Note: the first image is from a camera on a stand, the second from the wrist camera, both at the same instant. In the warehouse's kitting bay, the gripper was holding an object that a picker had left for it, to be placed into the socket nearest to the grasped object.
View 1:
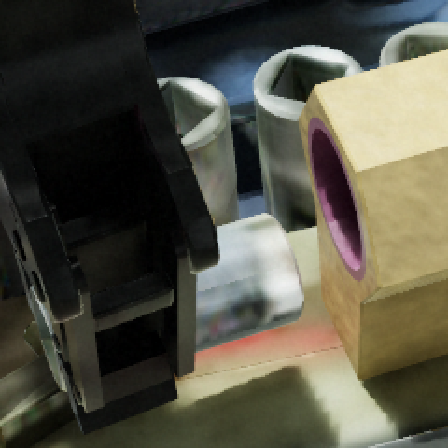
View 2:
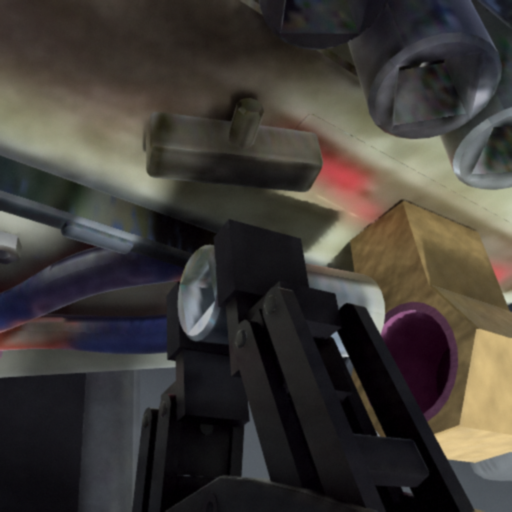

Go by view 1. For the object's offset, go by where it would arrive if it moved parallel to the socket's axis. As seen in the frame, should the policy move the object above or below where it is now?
Above
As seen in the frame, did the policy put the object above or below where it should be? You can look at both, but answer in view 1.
Below
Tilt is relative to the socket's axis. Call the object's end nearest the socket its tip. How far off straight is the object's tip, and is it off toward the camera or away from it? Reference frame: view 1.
5.4°, away from the camera
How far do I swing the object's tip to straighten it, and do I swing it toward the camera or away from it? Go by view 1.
5.4°, toward the camera
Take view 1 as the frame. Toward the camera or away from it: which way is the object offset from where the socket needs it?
Away
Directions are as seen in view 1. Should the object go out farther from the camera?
No
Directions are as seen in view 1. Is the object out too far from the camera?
Yes
